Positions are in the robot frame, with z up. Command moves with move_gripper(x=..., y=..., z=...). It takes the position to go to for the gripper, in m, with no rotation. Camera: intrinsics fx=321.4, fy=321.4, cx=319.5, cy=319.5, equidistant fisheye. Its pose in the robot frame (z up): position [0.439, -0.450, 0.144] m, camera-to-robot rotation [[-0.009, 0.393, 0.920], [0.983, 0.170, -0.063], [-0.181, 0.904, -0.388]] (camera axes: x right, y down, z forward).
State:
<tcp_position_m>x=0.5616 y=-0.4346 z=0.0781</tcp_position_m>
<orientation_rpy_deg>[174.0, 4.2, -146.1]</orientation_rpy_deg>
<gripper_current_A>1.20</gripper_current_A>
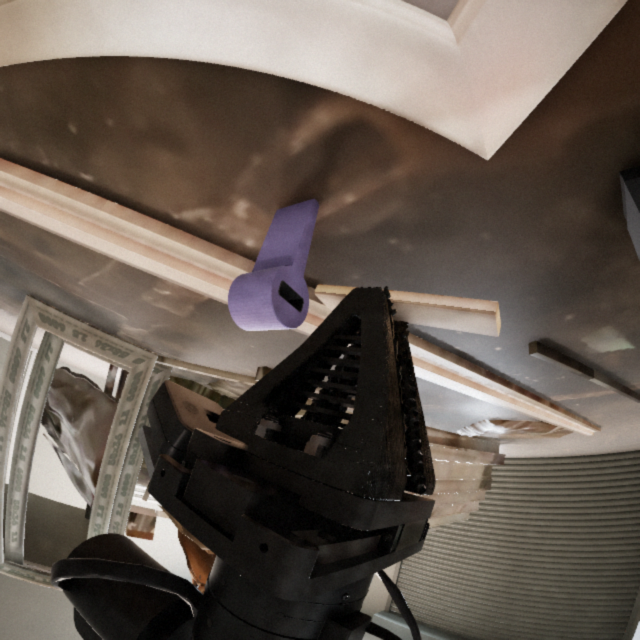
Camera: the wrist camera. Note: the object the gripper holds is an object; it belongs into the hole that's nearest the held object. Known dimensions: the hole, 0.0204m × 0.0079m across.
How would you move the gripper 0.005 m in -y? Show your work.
Now at x=0.5616 y=-0.4346 z=0.0781
Move by x=0.0000 y=-0.0050 z=0.0000
x: 0.5616 + 0.0000 = 0.5616
y: -0.4346 - 0.0050 = -0.4396
z: 0.0781 + 0.0000 = 0.0781
=> move_gripper(x=0.5616, y=-0.4396, z=0.0781)
